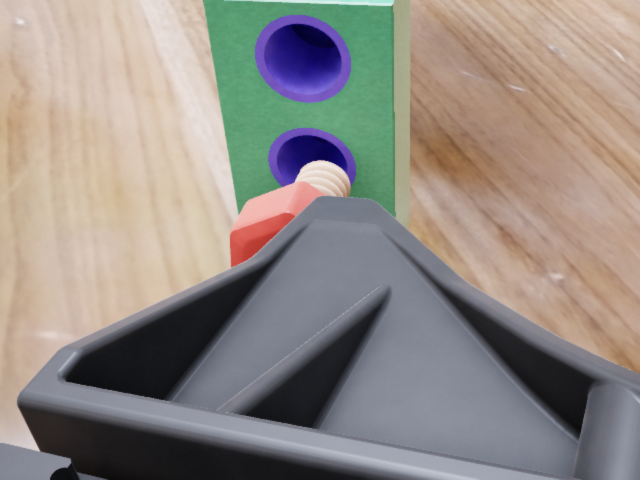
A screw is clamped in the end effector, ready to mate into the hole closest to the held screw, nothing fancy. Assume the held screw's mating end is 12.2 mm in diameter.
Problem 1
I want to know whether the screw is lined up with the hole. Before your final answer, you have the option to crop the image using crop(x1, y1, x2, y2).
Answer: crop(250, 50, 440, 240)
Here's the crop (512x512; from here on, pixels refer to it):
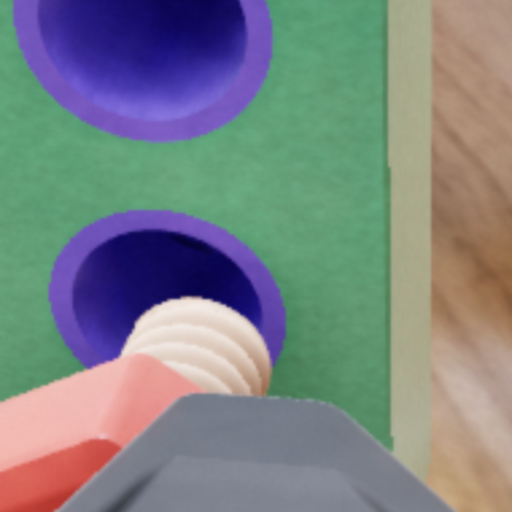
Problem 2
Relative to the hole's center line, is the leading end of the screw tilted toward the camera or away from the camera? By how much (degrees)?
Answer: 7 degrees away
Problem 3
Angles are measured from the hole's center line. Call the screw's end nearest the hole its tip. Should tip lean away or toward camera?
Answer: toward
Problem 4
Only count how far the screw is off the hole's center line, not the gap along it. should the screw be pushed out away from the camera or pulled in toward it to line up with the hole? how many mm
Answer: pushed out away from the camera, 2 mm
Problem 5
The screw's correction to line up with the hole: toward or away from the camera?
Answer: Away
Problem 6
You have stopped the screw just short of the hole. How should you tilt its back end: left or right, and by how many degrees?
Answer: Right, 3°
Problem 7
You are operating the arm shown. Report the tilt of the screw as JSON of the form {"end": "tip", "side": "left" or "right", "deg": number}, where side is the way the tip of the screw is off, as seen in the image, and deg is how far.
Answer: {"end": "tip", "side": "right", "deg": 3}
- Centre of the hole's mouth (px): (166, 311)
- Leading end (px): (200, 357)
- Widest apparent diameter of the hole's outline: 196 px
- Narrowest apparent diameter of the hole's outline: 152 px
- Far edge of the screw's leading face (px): (179, 415)
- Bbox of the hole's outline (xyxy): [71, 230, 262, 388]
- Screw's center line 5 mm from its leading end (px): (187, 387)
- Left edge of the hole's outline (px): (74, 278)
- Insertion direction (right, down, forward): [0.21, -0.65, 0.73]
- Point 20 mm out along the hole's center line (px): (113, 459)
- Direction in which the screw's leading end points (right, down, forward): [0.22, -0.55, 0.81]
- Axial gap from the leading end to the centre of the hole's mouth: 7 mm
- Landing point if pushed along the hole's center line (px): (217, 306)
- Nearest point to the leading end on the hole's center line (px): (148, 361)
